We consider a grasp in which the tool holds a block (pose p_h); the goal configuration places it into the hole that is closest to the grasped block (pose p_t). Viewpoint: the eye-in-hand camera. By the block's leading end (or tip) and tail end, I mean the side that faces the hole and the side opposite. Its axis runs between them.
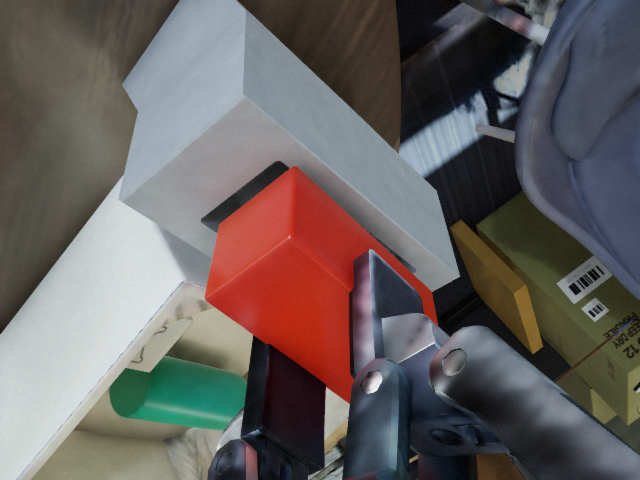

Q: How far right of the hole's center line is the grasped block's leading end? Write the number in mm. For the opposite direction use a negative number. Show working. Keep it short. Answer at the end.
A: Leading end at (329, 258), hole at (314, 247)
Gap along the axis ≈ 5.3 mm
Pushed straight in, it lands at (328, 244)
Its miss has a component of 14.4 px right
Scale that way ≈ 3.44 px/mm
Offset = 14.4 / 3.44 = 4.2 mm
Answer: 4.2

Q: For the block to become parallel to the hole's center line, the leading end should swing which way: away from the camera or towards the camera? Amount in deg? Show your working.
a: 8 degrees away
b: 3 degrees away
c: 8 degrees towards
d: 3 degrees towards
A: If it were straight, the block would be seen about 48° from end-on
It's seen about 40° from end-on
Its tail end leans 48 - 40 = 8° towards the camera, so its leading end points away from the camera
Answer: c

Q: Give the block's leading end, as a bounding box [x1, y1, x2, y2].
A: [216, 161, 433, 336]

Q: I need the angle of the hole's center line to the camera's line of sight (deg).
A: 47

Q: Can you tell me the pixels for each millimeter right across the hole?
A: 3.4

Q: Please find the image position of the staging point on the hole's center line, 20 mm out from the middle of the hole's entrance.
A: (318, 301)
